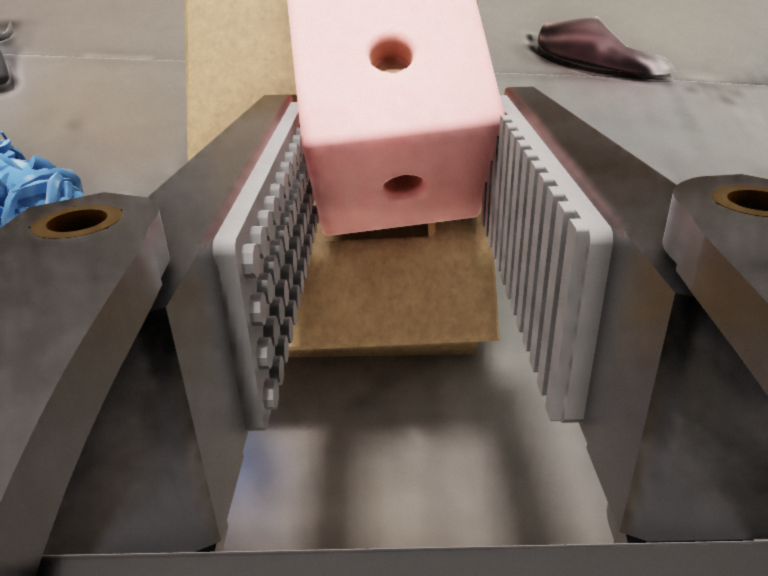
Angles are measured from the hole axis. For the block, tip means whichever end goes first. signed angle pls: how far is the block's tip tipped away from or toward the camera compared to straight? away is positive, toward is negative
-16°

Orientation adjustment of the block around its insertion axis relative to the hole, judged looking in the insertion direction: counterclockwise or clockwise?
clockwise

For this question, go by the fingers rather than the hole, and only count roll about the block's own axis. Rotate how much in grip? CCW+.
-7°

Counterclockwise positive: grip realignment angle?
-7°

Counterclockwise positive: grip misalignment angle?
+7°

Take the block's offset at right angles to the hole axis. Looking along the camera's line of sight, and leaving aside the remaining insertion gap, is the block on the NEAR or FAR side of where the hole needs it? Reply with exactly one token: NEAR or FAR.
NEAR

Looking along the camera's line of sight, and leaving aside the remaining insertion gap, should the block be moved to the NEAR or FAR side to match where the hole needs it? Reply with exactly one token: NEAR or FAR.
FAR

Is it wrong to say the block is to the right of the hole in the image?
No
